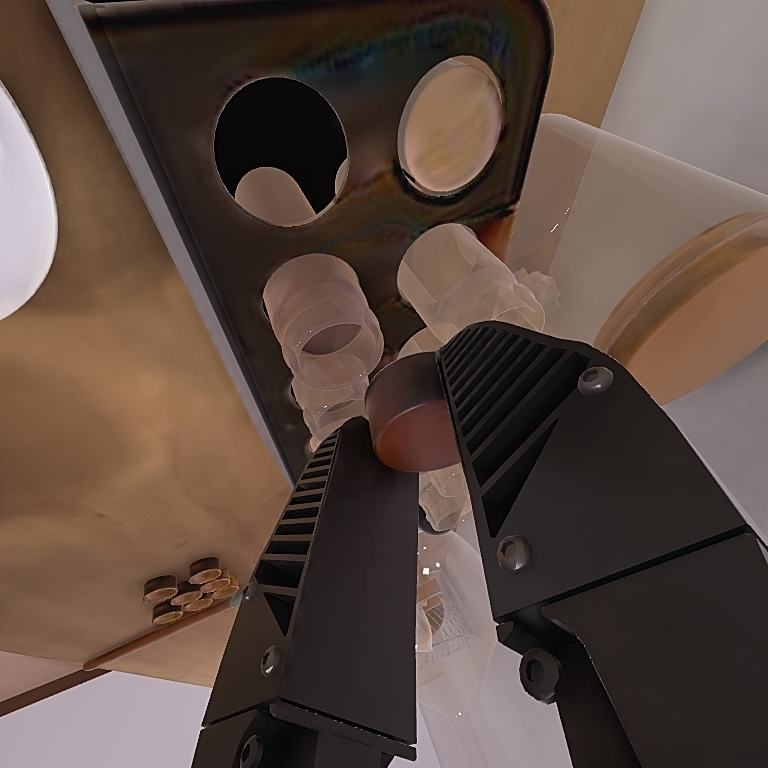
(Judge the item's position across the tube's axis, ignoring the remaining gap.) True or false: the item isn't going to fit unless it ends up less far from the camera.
True
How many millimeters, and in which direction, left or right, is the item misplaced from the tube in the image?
15 mm, right
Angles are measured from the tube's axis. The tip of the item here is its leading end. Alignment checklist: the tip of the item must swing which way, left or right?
left
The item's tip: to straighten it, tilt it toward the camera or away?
Toward, by 6°.
